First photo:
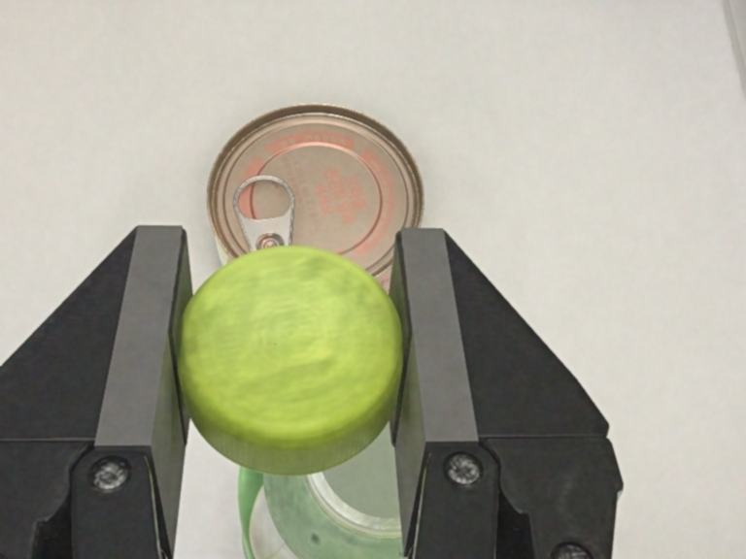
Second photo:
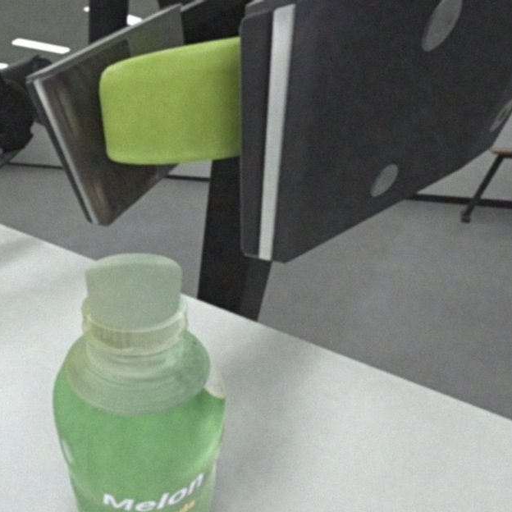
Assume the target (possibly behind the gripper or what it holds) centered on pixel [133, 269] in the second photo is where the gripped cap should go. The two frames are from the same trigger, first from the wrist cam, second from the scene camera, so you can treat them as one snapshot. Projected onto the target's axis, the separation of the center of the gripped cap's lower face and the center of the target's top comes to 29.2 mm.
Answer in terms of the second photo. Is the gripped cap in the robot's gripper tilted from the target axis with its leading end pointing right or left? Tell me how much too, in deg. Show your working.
Leading end at (194, 143)
10 mm back along its center line: (195, 68)
If it were straight, that would be at (200, 68)
The difference has a component of 5.5 px left
At about 6.56 px/mm, that's 5.5 / 6.56 = 0.8 mm
Its back end leans asin(0.8 / 10) = 5° that way, so its leading end points right
Final answer: right, 5°
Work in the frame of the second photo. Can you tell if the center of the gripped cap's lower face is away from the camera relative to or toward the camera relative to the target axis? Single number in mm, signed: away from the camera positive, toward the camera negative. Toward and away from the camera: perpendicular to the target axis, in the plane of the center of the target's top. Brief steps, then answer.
The second photo: leading end at (194, 143), target at (133, 269)
The first photo: leading end at (292, 372), target at (393, 432)
Let g be the gap along the axis, d the offset away from the second photo's camera, and s the offset to the right in the second photo
s ≈ 12.3 mm
In the second photo it looks 21.7 mm out along the axis: 0.92 g + 0.4 d - 0.03 s = 21.7
In the first photo it looks -16.3 mm across the axis (right is positive): 0.85 d - 0.52 s = -16.3
Solving: g = 29.1 mm, d = -11.7 mm
Final answer: -11.7
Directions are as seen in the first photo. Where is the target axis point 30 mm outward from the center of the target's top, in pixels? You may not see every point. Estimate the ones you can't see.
(411, 380)
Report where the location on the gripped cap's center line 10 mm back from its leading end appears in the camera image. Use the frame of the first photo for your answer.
(291, 339)
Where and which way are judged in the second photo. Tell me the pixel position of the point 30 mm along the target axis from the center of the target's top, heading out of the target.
(129, 138)
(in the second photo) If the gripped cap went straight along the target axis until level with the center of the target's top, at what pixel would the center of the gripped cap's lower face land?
(182, 290)
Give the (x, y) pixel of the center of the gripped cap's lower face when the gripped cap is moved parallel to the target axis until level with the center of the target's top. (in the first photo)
(295, 424)
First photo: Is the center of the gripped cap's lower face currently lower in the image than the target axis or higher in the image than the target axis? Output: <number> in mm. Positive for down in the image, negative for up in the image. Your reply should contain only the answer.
-1.1
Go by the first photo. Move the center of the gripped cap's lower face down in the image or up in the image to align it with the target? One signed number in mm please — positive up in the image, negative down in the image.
-1.1
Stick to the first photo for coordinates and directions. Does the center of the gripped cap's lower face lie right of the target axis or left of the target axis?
left
